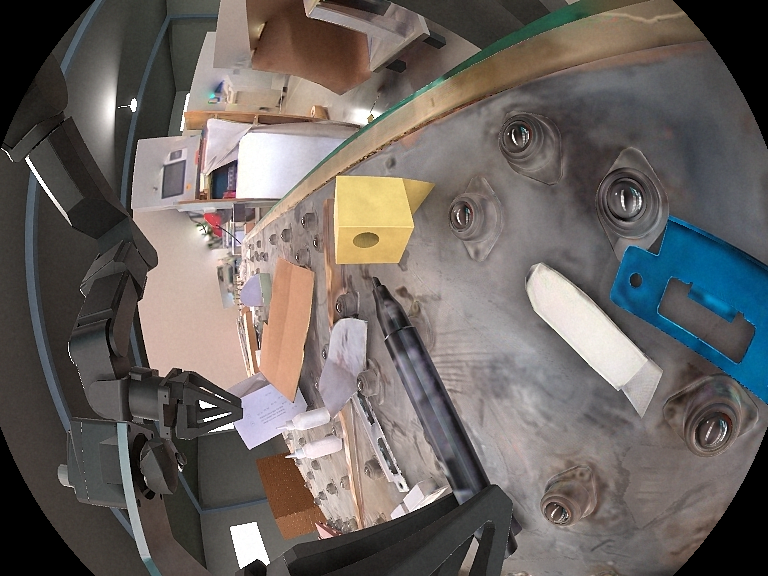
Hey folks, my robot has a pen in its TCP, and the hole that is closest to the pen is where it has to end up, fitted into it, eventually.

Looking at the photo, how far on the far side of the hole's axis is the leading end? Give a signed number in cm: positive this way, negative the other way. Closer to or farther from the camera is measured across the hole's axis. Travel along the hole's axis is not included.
-0.20

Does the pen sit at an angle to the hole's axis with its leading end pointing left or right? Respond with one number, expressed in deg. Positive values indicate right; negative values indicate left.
-15

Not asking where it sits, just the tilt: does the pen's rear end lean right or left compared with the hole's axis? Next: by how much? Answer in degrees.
Right, 15°

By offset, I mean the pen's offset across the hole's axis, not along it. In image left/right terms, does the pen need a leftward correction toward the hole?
Yes

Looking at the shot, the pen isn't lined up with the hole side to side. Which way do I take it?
Left

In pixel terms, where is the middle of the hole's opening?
x=366, y=240

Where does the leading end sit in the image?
x=373, y=277

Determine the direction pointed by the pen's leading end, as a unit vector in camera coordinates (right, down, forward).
[-0.39, -0.82, 0.42]

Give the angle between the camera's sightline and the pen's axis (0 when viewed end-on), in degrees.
63°

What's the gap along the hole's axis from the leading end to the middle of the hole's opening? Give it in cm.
2.29 cm

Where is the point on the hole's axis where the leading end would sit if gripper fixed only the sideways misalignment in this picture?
x=370, y=279

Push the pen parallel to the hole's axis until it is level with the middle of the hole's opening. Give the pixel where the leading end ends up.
x=368, y=237

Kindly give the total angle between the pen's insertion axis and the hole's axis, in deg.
15°
